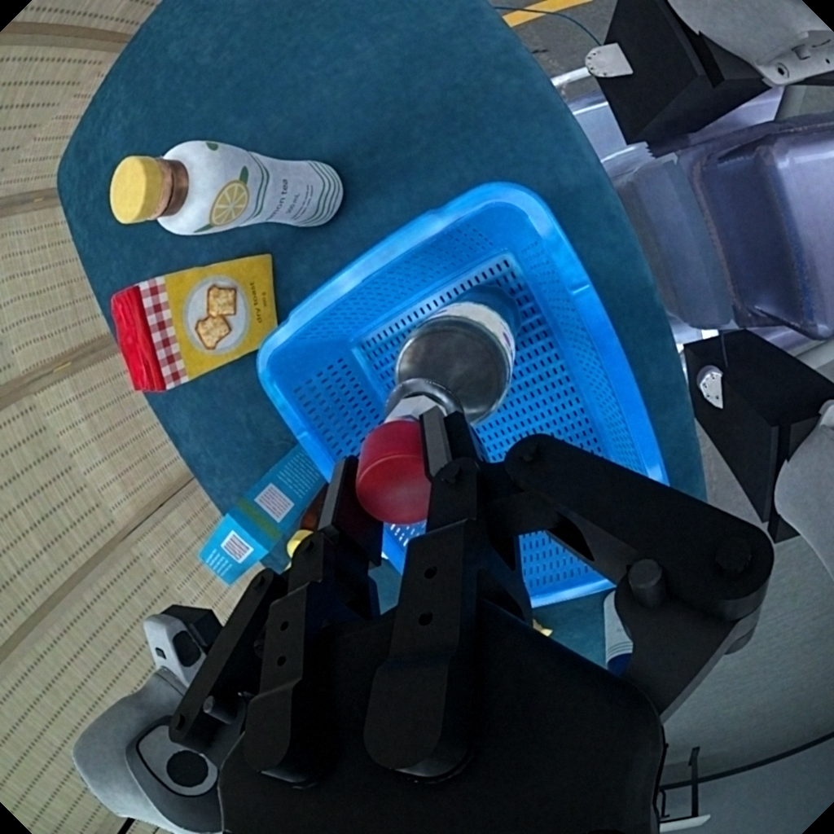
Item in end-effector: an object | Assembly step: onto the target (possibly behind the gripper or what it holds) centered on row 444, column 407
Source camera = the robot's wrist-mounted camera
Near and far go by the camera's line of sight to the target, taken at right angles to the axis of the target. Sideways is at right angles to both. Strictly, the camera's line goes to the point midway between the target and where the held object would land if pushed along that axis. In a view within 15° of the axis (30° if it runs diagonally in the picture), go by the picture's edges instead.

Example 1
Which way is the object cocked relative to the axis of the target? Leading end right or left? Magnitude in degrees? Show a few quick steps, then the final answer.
Leading end at (401, 457)
20 mm back along its center line: (402, 491)
If it were straight, that would be at (381, 489)
The difference has a component of 18.4 px right
At about 3.2 px/mm, that's 18.4 / 3.2 = 5.7 mm
Its tail end leans asin(5.7 / 20) = 17° that way, so its leading end points left
Answer: 17° left
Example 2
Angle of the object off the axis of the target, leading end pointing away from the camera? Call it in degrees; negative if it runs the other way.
9
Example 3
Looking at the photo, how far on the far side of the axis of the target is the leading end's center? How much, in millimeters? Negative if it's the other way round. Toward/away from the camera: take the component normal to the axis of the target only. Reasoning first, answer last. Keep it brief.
Leading end at (401, 457), target at (407, 444)
Gap along the axis ≈ 5.2 mm
Pushed straight on, it lands at (406, 449)
Its miss has a component of 5.4 px away from the camera
Scale that way ≈ 2.23 px/mm
Offset = 5.4 / 2.23 = 2.4 mm
Answer: 2.4
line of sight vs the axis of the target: 35°
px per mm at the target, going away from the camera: 2.3
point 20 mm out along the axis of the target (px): (388, 474)
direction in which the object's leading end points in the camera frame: [-0.04, -0.45, 0.89]
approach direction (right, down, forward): [0.29, -0.43, 0.86]
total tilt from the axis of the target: 19°
